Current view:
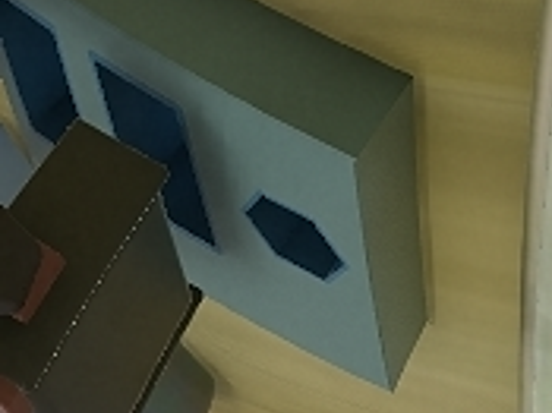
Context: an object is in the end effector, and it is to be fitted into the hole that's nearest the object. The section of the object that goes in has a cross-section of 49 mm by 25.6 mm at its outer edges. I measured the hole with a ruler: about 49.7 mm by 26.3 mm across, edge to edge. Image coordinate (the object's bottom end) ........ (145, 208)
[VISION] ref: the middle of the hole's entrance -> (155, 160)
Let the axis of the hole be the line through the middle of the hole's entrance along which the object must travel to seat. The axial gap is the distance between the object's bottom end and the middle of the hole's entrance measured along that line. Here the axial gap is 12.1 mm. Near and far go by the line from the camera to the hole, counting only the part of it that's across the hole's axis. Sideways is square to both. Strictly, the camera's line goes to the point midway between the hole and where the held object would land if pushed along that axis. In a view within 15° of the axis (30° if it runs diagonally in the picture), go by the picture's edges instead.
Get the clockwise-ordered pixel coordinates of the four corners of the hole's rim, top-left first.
(93, 58), (178, 112), (217, 248), (137, 200)
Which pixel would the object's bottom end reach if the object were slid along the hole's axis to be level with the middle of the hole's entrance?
(173, 172)
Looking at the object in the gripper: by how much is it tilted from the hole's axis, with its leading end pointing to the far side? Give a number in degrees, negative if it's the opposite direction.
3
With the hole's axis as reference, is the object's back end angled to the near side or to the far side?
near side
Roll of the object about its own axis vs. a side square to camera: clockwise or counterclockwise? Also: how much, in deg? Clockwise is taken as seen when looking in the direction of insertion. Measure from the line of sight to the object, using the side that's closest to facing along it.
counterclockwise, 29°
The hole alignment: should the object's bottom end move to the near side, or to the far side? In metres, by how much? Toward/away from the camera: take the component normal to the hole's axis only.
far side, 0.0023 m
